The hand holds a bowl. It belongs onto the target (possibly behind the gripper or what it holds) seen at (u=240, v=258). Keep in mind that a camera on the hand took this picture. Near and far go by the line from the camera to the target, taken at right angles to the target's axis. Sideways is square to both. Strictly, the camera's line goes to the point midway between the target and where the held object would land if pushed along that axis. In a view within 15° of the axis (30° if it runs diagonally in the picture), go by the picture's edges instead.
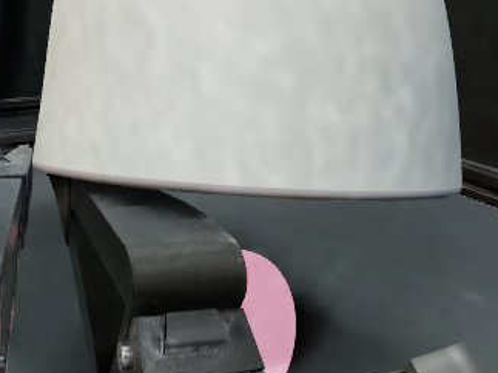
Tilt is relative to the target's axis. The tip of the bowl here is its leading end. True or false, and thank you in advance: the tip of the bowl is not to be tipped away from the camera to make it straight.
False
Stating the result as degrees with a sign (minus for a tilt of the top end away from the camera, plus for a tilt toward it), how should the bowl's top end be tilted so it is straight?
+14.9°
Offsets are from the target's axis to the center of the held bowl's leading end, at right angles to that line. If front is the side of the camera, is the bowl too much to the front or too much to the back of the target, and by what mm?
Too much to the back, 2.5 mm.
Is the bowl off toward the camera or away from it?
away
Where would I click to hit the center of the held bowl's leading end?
(246,179)
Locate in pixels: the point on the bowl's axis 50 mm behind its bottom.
(249,8)
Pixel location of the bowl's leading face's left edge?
(48,165)
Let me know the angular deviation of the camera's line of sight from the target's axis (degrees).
63.2°
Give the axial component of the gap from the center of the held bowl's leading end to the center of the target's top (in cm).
2.41 cm
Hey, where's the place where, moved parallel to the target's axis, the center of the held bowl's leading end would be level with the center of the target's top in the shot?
(239,255)
